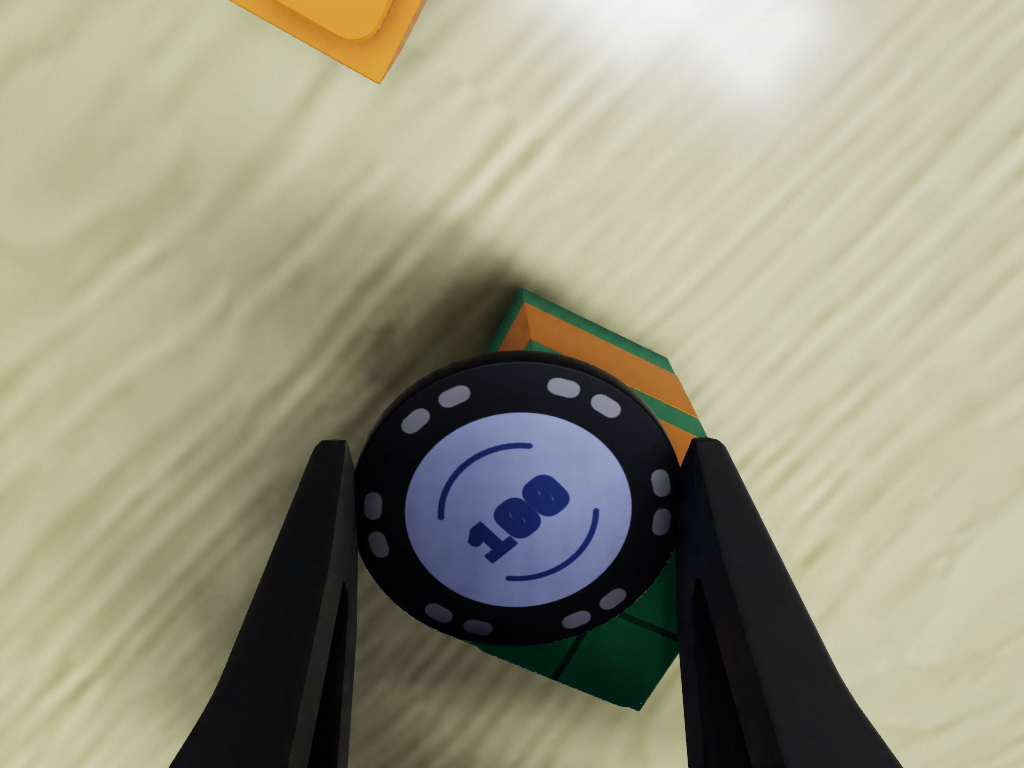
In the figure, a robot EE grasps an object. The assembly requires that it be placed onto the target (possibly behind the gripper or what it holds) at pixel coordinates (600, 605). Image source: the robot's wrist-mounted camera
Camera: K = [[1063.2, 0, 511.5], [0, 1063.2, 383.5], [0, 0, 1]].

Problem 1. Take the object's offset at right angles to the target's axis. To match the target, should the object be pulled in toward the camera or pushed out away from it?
Pushed out
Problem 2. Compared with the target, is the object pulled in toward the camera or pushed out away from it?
Pulled in
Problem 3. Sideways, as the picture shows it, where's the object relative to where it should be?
Too far left
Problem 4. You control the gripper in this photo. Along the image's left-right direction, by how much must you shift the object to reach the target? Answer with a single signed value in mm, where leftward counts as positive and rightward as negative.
-8.3 mm
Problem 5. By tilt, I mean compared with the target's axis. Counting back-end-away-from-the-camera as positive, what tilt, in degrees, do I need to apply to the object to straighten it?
-3 degrees
